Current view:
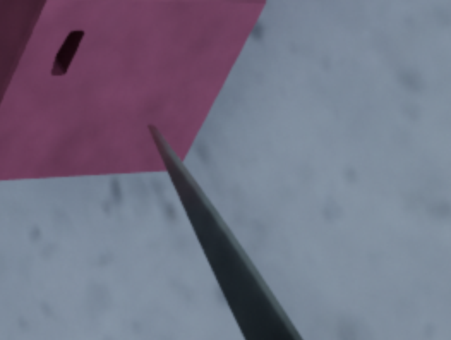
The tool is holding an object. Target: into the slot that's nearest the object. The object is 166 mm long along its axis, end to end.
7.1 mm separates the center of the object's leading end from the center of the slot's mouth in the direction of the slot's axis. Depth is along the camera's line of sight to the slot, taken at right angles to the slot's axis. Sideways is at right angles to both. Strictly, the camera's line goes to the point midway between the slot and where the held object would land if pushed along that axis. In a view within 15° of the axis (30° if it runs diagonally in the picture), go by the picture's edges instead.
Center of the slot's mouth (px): (66, 53)
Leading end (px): (150, 124)
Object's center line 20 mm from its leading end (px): (244, 294)
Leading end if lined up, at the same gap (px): (99, 105)
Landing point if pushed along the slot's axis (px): (116, 73)

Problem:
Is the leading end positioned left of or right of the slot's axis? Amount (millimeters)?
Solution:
Right, 2.9 mm

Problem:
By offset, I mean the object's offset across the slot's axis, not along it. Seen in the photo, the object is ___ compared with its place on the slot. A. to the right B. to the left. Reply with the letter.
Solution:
A

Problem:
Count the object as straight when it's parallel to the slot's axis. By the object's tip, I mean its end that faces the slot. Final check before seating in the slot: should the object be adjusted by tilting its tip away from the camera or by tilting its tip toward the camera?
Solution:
It should be adjusted by tilting its tip 3° toward the camera.

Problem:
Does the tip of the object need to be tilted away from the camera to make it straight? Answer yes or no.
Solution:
no

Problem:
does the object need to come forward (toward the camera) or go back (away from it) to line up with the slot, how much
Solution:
forward, 6.6 mm

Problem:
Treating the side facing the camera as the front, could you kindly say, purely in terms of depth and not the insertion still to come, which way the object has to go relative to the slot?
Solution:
Toward the front

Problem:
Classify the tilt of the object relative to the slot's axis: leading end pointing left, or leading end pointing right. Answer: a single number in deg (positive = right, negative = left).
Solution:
4

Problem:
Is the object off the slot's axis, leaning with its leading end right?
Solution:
Yes
